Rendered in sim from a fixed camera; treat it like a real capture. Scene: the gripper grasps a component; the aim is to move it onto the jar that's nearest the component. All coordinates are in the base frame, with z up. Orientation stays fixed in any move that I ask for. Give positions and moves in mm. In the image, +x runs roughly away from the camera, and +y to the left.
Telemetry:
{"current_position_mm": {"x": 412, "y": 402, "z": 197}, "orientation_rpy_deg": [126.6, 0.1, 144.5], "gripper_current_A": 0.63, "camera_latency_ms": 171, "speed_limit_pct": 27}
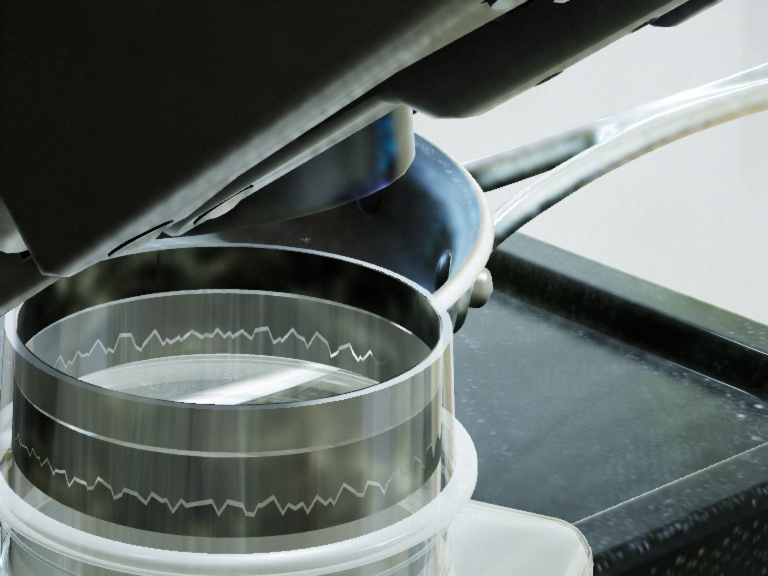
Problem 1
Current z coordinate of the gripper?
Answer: 197
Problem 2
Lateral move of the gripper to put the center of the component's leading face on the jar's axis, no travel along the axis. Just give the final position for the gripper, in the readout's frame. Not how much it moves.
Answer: {"x": 409, "y": 394, "z": 197}
